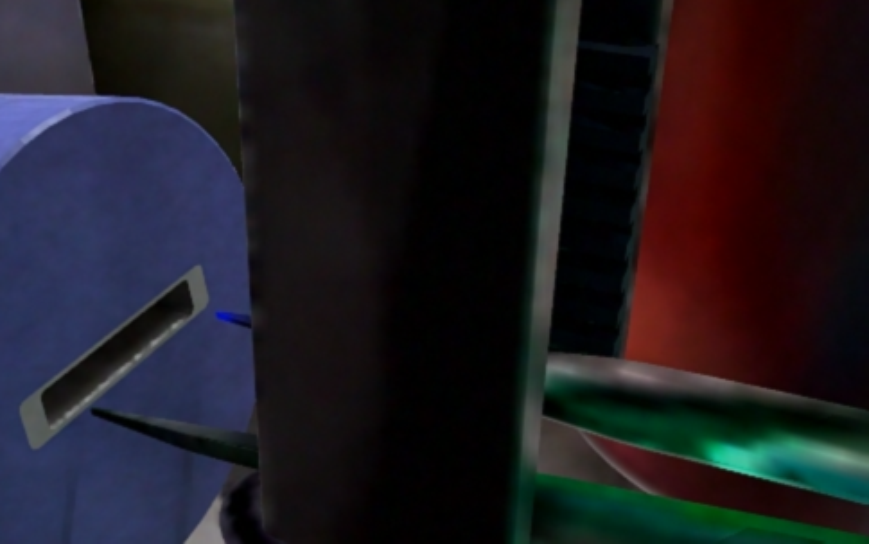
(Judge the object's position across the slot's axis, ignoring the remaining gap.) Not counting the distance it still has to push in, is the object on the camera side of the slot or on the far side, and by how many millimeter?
On the far side, 4.6 mm.

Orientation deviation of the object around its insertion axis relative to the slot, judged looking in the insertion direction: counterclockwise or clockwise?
clockwise
